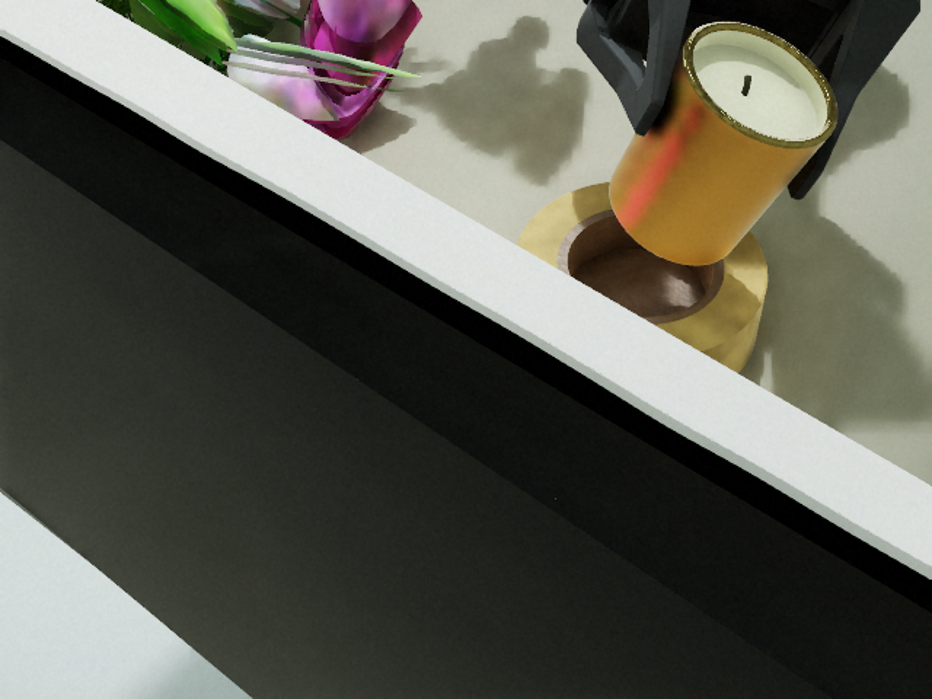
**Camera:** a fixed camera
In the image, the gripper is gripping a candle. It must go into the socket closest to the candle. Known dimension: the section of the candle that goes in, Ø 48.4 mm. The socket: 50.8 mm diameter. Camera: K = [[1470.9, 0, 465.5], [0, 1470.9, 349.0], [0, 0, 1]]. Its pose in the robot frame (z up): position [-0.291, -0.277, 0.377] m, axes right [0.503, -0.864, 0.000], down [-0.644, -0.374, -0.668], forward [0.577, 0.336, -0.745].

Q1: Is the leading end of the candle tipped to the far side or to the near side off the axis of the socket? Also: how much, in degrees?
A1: 1 degree to the far side
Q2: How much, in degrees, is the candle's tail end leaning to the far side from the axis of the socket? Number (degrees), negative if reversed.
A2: -1
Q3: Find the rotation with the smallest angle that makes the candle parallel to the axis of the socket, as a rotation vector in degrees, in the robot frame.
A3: [-19, -6, 0]
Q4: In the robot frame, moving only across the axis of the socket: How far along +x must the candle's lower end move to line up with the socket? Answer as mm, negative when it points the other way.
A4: -3
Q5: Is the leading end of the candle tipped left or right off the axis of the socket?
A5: left
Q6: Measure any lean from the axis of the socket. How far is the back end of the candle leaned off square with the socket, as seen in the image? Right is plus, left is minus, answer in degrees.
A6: 20°
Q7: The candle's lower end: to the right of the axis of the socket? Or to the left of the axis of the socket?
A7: right
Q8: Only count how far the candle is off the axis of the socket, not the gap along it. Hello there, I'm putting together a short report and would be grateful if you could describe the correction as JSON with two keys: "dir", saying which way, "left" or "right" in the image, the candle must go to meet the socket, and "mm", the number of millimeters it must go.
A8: {"dir": "left", "mm": 8}
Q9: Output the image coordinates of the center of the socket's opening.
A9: x=640, y=263
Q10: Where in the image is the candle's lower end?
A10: x=670, y=213
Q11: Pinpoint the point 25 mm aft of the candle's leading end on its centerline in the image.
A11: x=705, y=163
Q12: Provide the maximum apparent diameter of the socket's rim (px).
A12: 147
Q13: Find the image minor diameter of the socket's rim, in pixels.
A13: 102
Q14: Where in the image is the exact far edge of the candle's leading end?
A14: x=676, y=167
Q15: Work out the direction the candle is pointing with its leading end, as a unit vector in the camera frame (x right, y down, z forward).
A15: [-0.34, 0.57, 0.75]
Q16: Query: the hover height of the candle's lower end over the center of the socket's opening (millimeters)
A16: 24
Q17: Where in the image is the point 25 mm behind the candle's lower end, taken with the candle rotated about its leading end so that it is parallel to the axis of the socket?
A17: x=678, y=156
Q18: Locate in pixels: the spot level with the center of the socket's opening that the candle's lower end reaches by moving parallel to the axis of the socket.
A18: x=663, y=265
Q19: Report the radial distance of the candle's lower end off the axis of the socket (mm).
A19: 8
